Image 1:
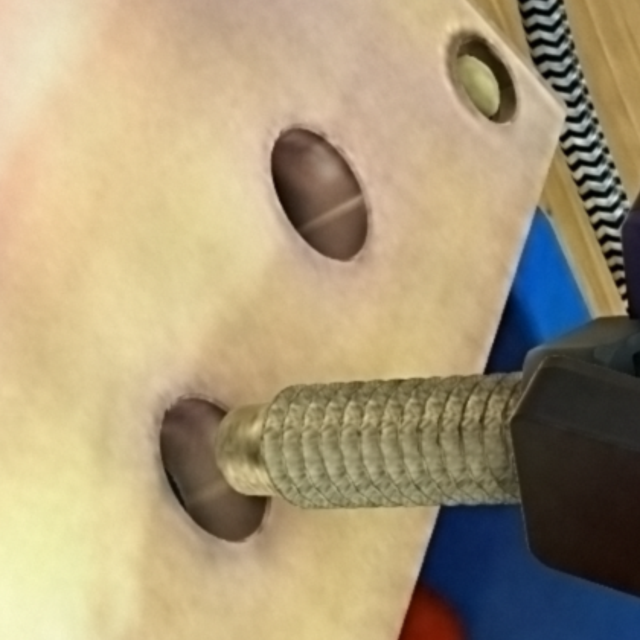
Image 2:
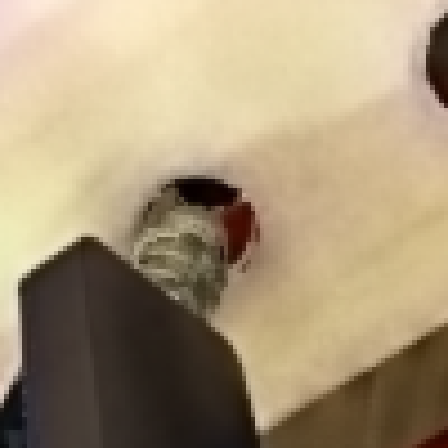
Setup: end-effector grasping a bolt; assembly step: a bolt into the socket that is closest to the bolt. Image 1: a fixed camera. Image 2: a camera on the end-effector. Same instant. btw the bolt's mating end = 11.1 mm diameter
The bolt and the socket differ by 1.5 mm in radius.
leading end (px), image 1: [243, 449]
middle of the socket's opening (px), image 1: [216, 467]
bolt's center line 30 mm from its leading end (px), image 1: [483, 438]
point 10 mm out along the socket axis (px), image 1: [293, 429]
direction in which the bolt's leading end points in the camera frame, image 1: [-0.70, -0.01, 0.71]
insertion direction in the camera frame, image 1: [-0.72, 0.32, 0.62]
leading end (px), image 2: [194, 234]
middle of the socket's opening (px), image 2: [199, 233]
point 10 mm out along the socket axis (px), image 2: [199, 241]
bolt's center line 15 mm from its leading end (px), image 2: [171, 284]
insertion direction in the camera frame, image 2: [0.04, -0.22, 0.97]
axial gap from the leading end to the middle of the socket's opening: 4.2 mm
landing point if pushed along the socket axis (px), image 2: [194, 231]
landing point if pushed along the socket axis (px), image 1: [210, 466]
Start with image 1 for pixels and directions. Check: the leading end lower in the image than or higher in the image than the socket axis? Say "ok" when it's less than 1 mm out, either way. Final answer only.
ok
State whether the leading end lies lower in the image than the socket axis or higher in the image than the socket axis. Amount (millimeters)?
higher, 0.4 mm
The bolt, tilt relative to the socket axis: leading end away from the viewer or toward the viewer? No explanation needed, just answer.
away
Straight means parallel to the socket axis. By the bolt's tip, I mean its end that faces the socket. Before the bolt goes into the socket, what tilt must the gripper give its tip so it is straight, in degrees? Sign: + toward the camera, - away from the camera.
+11°
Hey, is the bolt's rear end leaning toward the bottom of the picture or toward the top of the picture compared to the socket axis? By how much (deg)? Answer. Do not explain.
down, 16 degrees
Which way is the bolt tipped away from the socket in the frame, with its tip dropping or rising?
rising
